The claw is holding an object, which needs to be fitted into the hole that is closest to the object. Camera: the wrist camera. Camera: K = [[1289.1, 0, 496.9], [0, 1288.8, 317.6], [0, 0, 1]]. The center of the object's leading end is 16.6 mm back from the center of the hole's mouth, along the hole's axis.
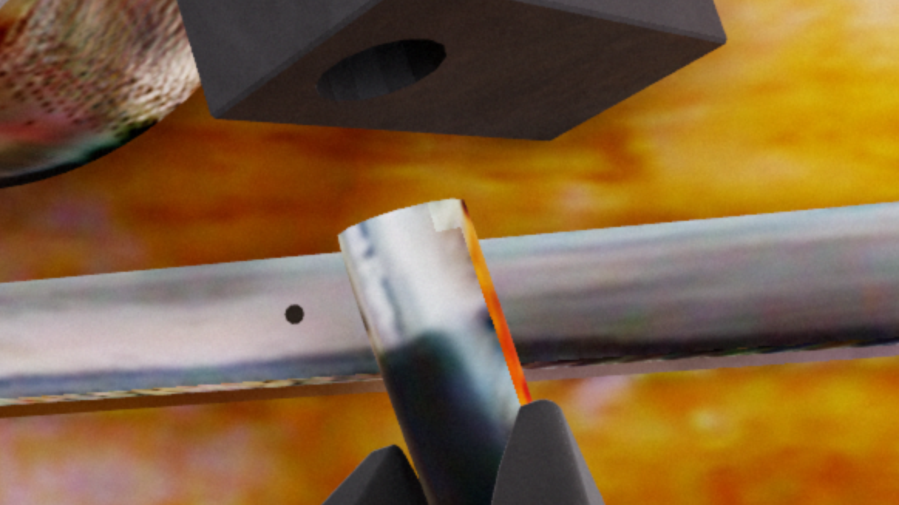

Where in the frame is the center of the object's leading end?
(400,217)
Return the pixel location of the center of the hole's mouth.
(381,71)
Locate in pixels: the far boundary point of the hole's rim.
(388,94)
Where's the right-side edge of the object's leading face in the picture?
(464,196)
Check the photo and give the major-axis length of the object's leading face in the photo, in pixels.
131 px
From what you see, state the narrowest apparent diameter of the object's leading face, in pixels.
21 px
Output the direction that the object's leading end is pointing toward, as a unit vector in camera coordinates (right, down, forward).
[-0.31, -0.95, 0.06]
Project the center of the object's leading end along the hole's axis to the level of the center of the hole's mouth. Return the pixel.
(352,66)
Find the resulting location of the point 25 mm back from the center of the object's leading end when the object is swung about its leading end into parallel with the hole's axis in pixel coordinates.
(476,456)
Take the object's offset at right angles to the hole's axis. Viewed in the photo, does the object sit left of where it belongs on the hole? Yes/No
Yes
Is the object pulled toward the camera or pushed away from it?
pulled
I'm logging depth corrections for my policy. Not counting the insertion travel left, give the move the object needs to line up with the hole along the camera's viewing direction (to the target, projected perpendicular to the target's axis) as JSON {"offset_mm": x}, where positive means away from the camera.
{"offset_mm": 4}
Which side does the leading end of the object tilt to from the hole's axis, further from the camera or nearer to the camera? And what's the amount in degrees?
nearer, 5.4°
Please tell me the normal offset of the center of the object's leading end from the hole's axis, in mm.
5 mm
